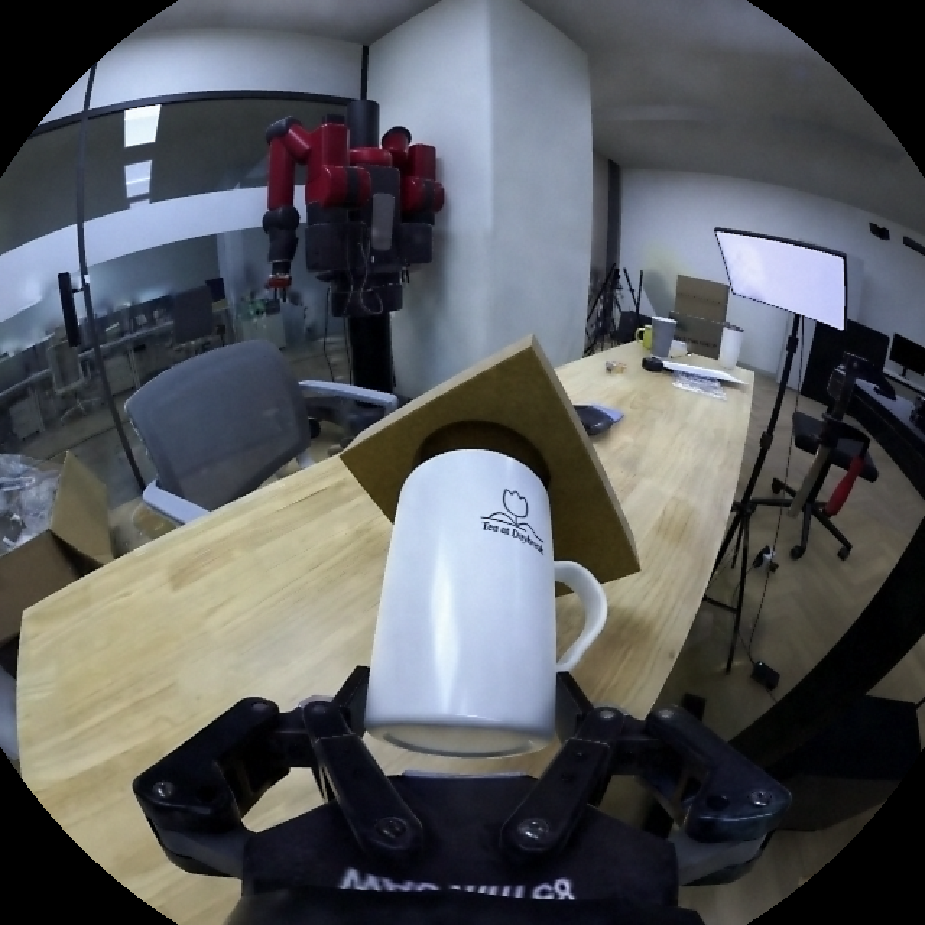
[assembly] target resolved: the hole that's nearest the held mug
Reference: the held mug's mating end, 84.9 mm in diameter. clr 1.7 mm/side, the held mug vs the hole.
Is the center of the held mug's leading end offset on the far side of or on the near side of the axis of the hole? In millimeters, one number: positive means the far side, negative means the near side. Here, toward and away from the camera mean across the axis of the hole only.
1

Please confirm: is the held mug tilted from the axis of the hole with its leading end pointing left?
yes

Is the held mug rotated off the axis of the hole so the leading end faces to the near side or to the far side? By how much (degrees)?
3° to the near side

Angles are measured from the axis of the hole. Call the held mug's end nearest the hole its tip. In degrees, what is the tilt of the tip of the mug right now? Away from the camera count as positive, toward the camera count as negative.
-3°

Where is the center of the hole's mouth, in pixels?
(479, 485)

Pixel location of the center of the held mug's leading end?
(473, 510)

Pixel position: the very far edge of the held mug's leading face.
(459, 557)

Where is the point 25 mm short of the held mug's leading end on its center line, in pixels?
(472, 543)

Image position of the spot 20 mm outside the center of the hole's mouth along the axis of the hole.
(473, 504)

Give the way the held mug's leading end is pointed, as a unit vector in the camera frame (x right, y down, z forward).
[0.06, -0.58, 0.81]

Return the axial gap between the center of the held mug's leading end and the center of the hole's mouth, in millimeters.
25

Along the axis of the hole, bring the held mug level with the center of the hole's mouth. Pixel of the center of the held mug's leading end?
(481, 486)

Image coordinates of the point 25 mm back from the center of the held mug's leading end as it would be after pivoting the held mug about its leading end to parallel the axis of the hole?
(465, 539)
